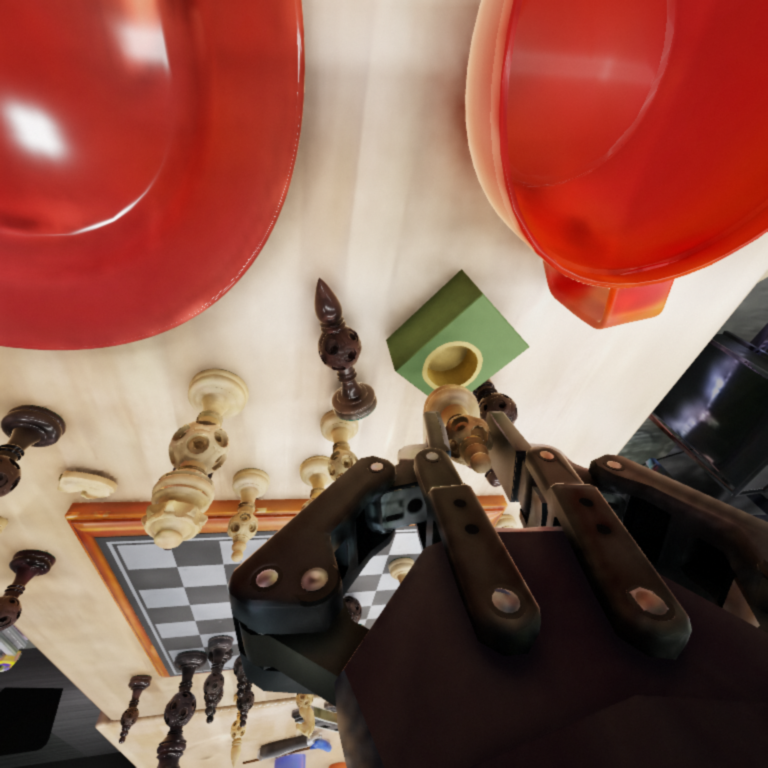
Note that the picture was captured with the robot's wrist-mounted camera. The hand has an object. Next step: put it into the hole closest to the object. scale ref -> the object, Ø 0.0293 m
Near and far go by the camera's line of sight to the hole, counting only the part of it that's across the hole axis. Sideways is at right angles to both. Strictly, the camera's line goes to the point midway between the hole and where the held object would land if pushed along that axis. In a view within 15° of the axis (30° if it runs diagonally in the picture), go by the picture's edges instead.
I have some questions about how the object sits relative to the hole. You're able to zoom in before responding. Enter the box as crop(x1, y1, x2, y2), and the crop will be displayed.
crop(270, 290, 580, 600)
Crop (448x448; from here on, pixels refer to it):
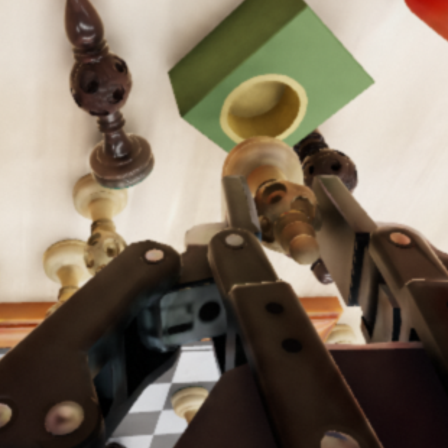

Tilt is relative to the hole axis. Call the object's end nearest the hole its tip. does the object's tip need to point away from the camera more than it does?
no

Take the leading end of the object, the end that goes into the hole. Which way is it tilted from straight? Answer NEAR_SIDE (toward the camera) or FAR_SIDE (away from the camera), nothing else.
FAR_SIDE

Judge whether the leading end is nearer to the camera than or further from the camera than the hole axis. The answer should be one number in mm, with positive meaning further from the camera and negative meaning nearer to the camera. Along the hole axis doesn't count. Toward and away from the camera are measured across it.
2.3
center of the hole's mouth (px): (263, 112)
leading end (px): (260, 173)
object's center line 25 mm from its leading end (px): (273, 197)
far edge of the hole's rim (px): (275, 137)
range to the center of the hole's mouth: 21.7 cm
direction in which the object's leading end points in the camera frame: [0.01, -0.25, 0.97]
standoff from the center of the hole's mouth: 28.6 mm
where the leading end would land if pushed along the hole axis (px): (240, 127)
